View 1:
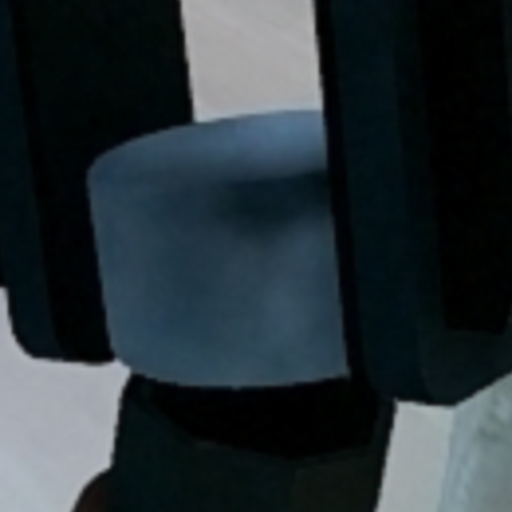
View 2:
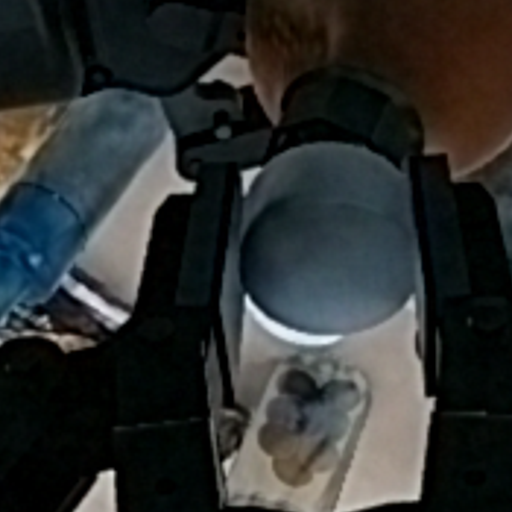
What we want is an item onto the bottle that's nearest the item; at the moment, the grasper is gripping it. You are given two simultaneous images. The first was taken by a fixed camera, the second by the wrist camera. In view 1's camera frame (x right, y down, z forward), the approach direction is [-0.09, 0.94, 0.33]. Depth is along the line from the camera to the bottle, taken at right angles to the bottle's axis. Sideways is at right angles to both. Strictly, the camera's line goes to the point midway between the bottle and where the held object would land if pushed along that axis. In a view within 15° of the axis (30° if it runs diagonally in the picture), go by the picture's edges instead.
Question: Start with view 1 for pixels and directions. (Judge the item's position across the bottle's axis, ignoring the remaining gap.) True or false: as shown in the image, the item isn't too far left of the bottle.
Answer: True
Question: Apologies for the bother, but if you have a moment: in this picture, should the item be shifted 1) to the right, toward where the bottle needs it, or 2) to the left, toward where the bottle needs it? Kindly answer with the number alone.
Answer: 2
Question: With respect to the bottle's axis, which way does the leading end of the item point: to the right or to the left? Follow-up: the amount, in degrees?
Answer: Right, 16°
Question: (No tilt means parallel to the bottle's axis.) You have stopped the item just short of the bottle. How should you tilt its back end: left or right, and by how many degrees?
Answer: Right, 16°
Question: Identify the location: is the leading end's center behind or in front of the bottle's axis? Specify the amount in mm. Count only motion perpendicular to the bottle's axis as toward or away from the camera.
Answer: Behind, 4.4 mm
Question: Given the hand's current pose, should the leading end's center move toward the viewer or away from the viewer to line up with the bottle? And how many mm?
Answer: Toward, 4.4 mm
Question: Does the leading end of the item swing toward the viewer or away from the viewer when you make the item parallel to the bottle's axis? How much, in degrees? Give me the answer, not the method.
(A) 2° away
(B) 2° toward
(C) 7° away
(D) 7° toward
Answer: C
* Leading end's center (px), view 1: (280, 334)
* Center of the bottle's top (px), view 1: (260, 397)
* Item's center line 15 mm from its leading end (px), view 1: (259, 167)
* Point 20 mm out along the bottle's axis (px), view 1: (294, 181)
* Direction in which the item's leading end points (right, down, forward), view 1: [0.15, 0.98, 0.16]
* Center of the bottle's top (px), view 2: (326, 174)
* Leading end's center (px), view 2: (328, 209)
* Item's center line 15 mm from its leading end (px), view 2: (329, 265)
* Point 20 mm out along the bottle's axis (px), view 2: (290, 249)
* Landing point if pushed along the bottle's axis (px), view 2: (335, 195)
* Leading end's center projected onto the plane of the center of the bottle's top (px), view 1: (274, 376)
